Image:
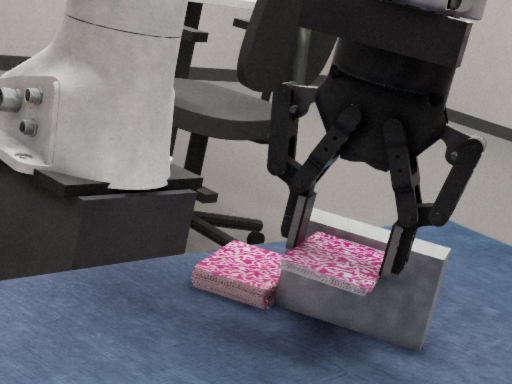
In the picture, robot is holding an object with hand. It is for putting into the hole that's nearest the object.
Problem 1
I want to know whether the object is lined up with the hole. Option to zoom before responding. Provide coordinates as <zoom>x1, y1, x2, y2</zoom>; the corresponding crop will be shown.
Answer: <zoom>290, 190, 430, 330</zoom>
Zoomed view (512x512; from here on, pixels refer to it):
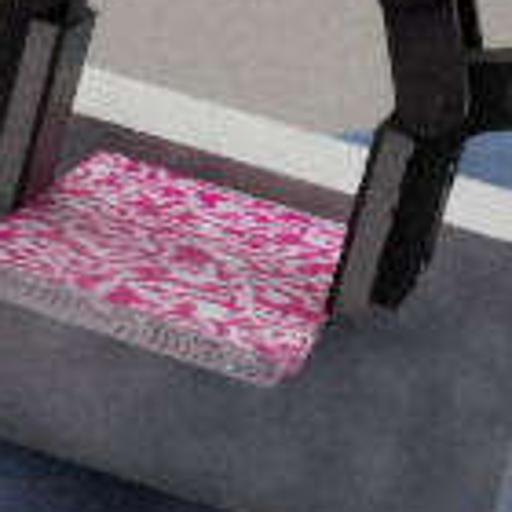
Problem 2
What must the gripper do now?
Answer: It's lined up and straight, so push it straight in.
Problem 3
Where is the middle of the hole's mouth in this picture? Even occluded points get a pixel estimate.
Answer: (235, 206)
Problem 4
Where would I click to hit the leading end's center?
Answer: (235, 205)
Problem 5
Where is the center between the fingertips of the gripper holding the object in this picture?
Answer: (183, 247)
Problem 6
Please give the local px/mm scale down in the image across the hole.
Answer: 5.1
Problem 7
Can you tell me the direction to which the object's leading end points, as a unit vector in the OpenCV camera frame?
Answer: [0.31, -0.17, 0.93]
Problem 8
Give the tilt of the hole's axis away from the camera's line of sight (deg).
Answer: 19
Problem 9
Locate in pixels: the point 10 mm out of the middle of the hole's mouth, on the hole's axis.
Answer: (222, 218)
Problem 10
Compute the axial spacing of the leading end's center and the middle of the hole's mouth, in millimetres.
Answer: 0.7
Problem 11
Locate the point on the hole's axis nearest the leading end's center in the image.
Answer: (234, 207)
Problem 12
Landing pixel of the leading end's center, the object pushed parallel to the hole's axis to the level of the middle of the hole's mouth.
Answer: (236, 204)
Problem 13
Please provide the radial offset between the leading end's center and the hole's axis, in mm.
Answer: 0.5
